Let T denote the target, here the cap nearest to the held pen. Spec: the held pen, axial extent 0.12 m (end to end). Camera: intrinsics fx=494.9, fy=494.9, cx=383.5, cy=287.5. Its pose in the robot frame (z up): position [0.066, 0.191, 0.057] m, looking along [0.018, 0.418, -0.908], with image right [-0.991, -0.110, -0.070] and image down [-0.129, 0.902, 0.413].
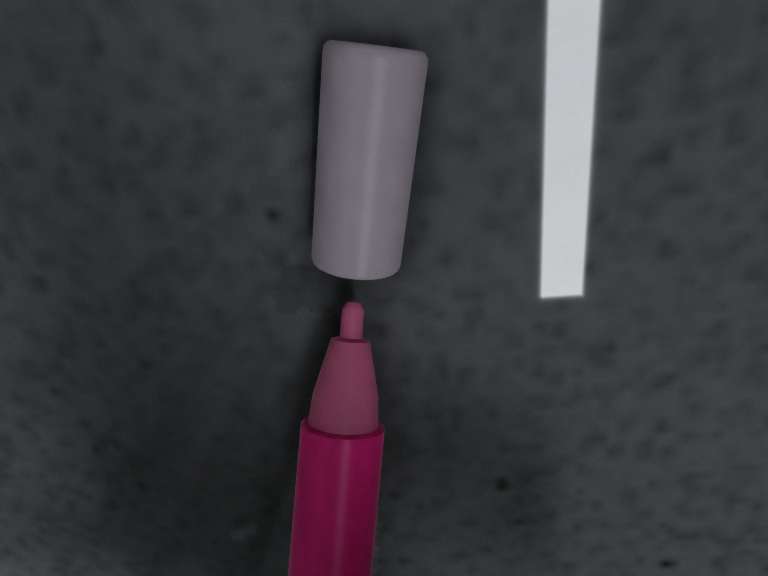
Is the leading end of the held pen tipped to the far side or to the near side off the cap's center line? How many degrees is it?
Far side, 23.1°

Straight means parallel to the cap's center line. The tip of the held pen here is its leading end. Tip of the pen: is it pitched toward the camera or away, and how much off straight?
Away, 23.1°

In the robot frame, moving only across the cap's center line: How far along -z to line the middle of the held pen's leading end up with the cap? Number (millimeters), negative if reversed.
2.1

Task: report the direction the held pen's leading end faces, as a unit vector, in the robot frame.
[0.04, -0.92, -0.39]

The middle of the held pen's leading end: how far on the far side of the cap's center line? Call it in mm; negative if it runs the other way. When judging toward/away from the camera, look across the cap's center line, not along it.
-2.2

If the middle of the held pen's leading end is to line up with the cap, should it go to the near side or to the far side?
Far side

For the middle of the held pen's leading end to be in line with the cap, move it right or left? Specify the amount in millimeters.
Left, 0.3 mm

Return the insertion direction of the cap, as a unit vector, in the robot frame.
[0.00, -1.00, 0.00]
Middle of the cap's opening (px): (356, 261)
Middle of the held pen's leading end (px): (353, 302)
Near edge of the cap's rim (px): (354, 277)
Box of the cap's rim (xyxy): [316, 247, 395, 278]
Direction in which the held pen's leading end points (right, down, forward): [0.09, -1.00, -0.03]
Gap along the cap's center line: 7.2 mm
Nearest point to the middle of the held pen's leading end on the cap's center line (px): (352, 297)
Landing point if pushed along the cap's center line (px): (357, 266)
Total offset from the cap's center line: 2.2 mm
